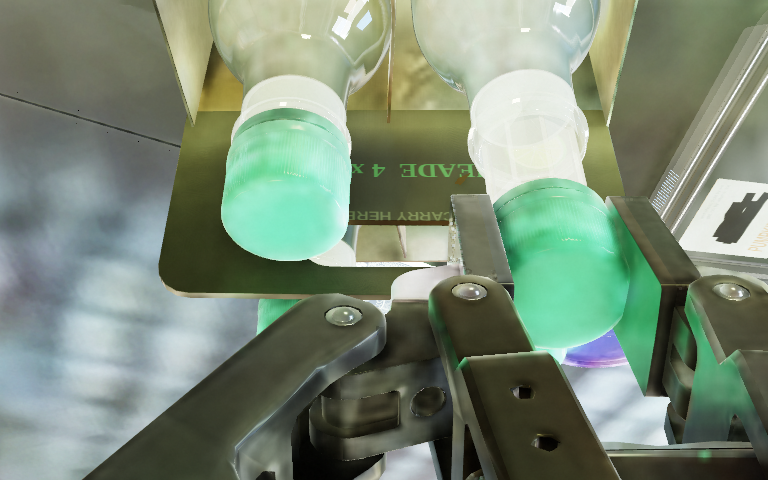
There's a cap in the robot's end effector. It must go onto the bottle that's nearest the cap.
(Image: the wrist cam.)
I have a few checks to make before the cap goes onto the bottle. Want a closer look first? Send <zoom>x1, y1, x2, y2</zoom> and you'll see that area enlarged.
<zoom>440, 140, 700, 400</zoom>
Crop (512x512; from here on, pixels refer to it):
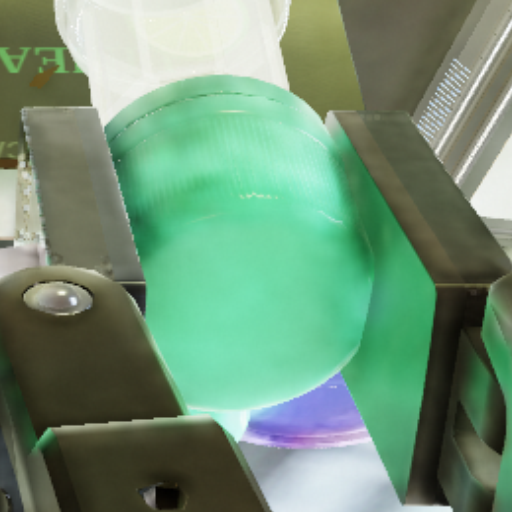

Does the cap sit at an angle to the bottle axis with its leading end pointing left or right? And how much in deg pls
Left, 2°

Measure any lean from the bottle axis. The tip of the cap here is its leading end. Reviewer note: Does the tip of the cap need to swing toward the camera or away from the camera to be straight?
The tip needs to swing 12° toward the camera.

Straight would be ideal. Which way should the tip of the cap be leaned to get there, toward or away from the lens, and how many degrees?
Toward the lens, 12°

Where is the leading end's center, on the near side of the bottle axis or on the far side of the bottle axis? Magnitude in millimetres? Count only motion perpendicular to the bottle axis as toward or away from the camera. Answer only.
Near side, 0.4 mm

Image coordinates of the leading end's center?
x=206, y=180

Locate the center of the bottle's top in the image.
x=195, y=132

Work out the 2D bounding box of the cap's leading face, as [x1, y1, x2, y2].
[80, 73, 335, 278]

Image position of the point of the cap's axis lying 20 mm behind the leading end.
x=239, y=311

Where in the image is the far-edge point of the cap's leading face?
x=224, y=275

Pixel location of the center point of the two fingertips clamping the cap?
x=203, y=196

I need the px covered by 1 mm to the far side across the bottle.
6.5

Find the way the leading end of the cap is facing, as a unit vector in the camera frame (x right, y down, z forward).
[0.01, -0.60, 0.80]

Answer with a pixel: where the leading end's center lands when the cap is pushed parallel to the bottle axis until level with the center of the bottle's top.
x=198, y=129
